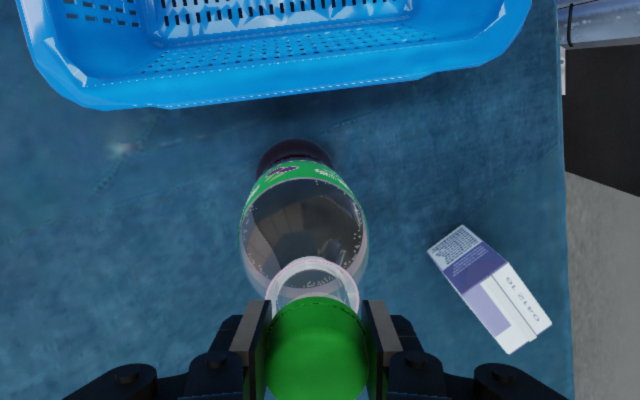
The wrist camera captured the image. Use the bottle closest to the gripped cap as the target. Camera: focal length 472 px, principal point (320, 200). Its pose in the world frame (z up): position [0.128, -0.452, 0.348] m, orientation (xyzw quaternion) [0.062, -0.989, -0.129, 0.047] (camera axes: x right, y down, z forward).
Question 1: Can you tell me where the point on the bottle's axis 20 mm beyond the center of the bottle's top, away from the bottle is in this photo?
(320, 366)
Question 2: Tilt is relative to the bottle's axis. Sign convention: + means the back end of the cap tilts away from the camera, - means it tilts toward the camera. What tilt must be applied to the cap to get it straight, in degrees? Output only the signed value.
-4
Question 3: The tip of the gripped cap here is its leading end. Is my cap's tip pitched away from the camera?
No.
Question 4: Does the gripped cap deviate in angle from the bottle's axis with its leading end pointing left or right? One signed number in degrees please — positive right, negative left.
+4
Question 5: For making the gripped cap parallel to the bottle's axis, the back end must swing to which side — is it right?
Yes
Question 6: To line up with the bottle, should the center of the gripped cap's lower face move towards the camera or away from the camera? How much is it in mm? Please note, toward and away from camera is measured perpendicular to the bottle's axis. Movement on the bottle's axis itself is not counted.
2.4 mm towards
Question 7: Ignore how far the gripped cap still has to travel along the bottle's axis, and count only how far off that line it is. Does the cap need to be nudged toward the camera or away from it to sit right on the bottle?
Toward it
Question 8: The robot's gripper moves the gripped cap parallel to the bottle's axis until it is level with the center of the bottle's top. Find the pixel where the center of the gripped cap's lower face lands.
(315, 335)
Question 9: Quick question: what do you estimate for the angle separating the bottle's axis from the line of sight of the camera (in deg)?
31
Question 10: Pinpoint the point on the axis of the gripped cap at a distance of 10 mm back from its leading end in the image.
(316, 359)
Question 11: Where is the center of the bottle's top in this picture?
(315, 328)
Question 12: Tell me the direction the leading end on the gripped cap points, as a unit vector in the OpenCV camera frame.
[-0.01, -0.34, 0.94]
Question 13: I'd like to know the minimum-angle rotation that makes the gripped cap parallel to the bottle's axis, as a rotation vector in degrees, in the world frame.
[5, -3, 0]
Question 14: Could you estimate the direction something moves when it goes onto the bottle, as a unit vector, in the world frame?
[0.00, 0.00, -1.00]
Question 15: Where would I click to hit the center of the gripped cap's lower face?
(316, 338)
